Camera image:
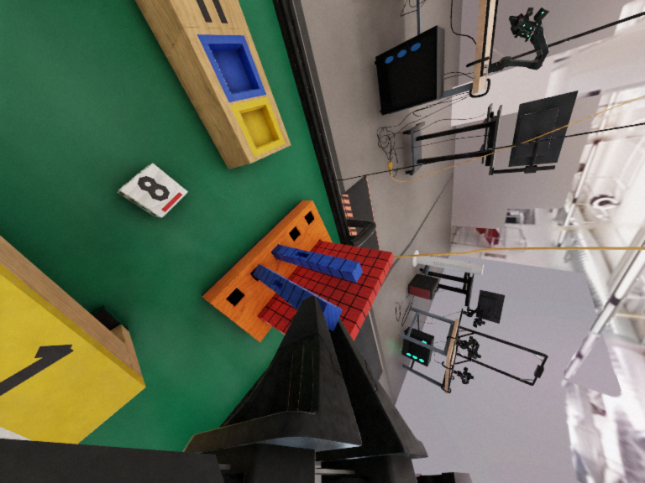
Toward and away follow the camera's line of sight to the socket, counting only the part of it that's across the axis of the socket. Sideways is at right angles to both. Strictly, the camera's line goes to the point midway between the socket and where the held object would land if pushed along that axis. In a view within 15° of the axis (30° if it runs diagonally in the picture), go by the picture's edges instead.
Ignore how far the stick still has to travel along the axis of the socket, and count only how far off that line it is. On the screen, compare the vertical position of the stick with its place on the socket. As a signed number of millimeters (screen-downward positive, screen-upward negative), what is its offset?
-2.4 mm
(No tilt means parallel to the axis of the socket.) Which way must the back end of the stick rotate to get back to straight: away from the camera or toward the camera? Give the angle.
Away from the camera, 15°
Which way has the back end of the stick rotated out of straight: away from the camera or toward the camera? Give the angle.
Toward the camera, 15°
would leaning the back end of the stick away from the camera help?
yes
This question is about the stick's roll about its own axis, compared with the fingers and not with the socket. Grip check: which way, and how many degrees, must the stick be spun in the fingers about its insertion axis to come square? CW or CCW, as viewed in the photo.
CW 9°
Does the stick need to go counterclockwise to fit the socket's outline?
No
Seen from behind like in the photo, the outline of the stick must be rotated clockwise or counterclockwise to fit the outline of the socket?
clockwise
